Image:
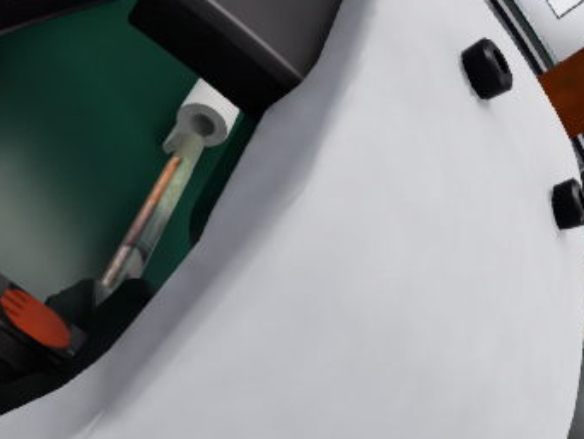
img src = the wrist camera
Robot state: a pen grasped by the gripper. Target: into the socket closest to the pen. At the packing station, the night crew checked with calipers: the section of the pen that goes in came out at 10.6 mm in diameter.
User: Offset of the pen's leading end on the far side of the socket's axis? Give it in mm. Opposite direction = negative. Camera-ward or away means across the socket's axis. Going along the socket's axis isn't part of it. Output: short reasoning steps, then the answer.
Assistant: Leading end at (194, 140), socket at (201, 125)
Gap along the axis ≈ 18.4 mm
Pushed straight in, it lands at (208, 115)
Its miss has a component of 11.6 px toward the camera
Scale that way ≈ 1.63 px/mm
Offset = 11.6 / 1.63 = 7.1 mm
Answer: -7.1
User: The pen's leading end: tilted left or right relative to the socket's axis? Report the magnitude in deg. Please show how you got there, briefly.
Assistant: Leading end at (194, 140)
50 mm back along its center line: (148, 225)
If it were straight, that would be at (144, 227)
The difference has a component of 2.7 px right
At about 2.82 px/mm, that's 2.7 / 2.82 = 1.0 mm
Its rear end leans asin(1.0 / 50) = 1° that way, so its leading end points left
Answer: left, 1°
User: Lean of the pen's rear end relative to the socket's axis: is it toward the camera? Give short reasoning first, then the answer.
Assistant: If it were straight, the pen would be seen about 45° from end-on
It's seen about 42° from end-on
Its rear end leans 45 - 42 = 3° toward the camera, so its leading end points away from the camera
Answer: yes
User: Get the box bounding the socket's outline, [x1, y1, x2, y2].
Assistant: [188, 114, 214, 136]
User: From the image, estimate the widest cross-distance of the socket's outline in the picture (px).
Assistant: 28 px
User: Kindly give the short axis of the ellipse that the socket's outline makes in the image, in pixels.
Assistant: 20 px
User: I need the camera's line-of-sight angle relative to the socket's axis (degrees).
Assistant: 43°
